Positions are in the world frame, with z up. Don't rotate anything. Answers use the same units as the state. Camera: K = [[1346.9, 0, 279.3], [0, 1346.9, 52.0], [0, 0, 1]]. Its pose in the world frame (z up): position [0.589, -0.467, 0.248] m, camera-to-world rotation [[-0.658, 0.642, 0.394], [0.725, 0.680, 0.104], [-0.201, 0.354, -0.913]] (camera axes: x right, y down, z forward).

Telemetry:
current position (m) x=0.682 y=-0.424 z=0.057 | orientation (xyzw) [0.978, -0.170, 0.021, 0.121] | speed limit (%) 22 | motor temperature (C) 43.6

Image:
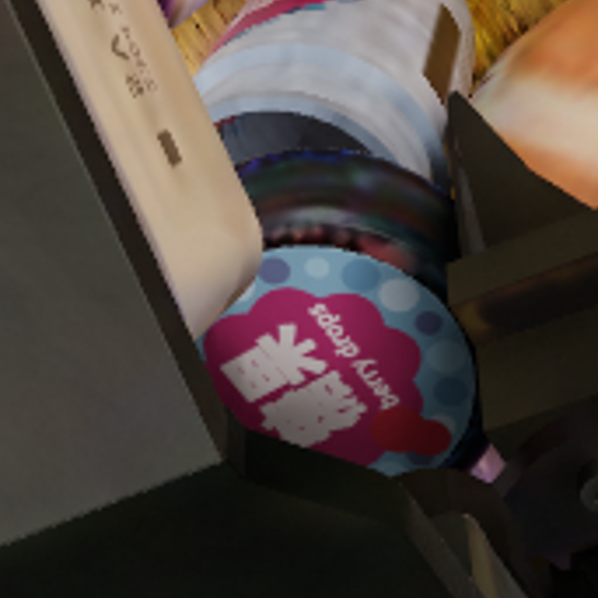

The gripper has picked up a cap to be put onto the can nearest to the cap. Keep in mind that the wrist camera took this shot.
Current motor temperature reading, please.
43.6 C
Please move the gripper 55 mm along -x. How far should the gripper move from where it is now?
x=-0.055 y=0.000 z=0.000
